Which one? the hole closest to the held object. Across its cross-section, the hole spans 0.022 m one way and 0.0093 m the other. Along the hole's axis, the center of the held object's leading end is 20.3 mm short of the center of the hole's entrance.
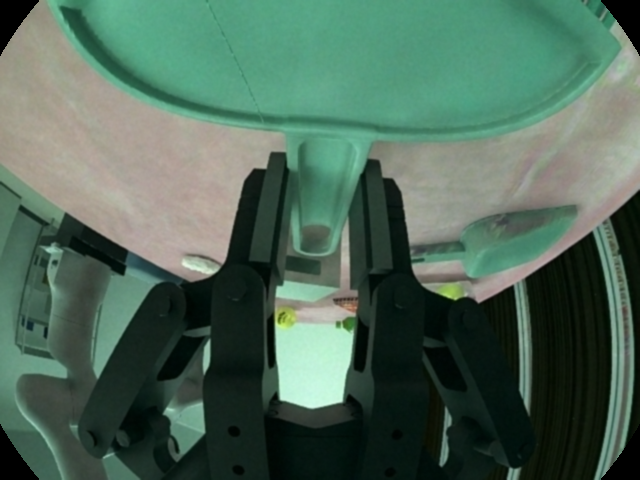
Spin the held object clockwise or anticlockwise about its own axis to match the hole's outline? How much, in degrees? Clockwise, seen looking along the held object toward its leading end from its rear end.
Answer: clockwise, 1°
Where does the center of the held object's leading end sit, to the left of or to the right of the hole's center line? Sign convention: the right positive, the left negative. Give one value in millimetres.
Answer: 0.2
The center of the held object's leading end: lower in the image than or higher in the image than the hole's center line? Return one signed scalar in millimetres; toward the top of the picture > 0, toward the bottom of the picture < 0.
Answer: 3.1
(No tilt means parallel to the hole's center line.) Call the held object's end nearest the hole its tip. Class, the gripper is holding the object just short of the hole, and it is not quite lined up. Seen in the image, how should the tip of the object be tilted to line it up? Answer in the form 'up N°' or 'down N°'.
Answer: up 2°
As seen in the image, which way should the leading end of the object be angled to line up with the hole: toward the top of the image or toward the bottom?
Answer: top
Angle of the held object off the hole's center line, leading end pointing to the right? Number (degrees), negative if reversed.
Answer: 15
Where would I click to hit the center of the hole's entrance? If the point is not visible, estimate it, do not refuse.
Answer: (303, 265)
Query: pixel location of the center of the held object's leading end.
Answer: (314, 248)
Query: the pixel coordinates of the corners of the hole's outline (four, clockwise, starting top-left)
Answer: (286, 254), (321, 260), (320, 275), (284, 270)
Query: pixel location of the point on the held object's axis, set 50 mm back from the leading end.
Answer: (321, 194)
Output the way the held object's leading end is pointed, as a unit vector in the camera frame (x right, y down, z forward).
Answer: [-0.07, 0.42, 0.91]
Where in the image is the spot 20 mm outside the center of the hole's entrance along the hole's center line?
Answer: (313, 254)
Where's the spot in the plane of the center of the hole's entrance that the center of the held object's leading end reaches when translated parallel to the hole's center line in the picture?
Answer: (303, 260)
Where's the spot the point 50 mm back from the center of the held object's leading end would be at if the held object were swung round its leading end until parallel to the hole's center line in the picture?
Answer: (357, 201)
